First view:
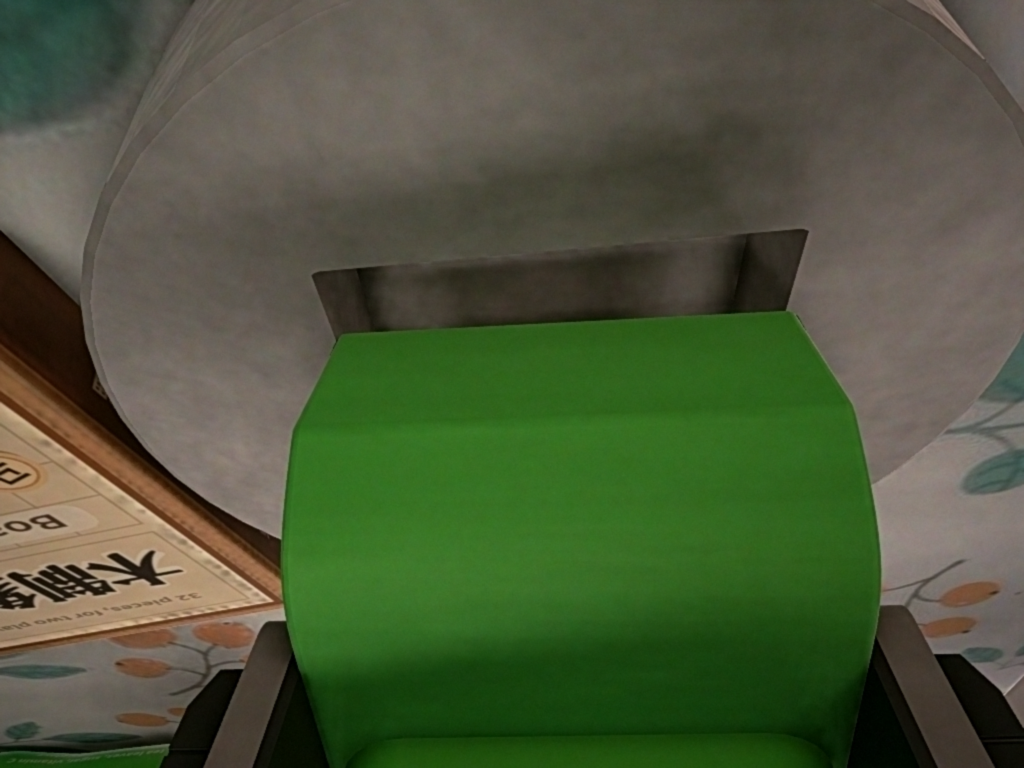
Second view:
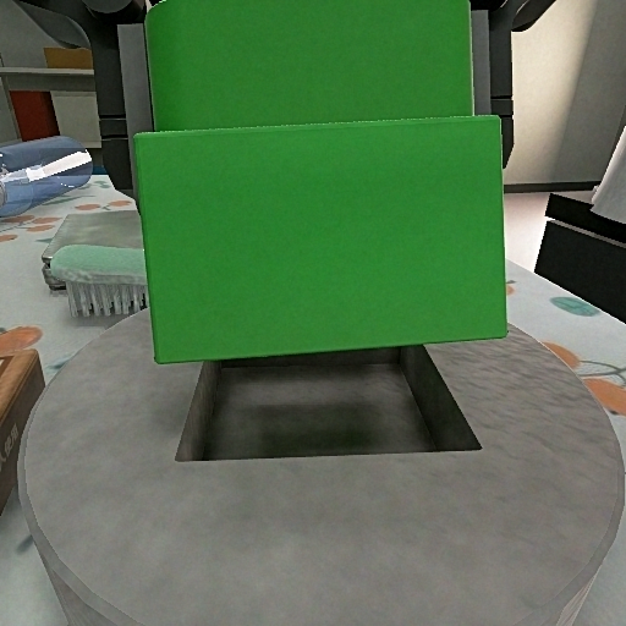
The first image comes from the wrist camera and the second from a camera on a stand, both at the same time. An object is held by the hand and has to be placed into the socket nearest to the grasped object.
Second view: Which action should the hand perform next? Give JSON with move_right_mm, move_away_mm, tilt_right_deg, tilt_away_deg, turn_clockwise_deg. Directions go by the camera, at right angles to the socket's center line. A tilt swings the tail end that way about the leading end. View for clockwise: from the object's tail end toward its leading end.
{"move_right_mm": -0.3, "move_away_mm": 6.2, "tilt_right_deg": 5, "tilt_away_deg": -22, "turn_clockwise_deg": 0}
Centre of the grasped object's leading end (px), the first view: (571, 503)
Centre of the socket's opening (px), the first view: (563, 400)
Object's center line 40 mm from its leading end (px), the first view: (580, 729)
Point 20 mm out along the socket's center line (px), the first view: (575, 510)
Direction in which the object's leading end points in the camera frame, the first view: [0.04, -0.50, 0.86]
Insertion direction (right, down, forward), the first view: [-0.05, -0.79, 0.62]
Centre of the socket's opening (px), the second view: (319, 367)
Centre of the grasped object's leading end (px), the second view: (321, 330)
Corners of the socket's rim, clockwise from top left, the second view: (217, 316), (405, 312), (483, 450), (173, 462)
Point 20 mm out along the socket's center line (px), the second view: (321, 301)
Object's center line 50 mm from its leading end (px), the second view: (308, 120)
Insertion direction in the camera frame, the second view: [-0.01, 0.89, 0.45]
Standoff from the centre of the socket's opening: 15 mm
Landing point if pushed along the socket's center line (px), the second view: (320, 381)
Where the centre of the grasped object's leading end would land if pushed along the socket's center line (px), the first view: (562, 423)
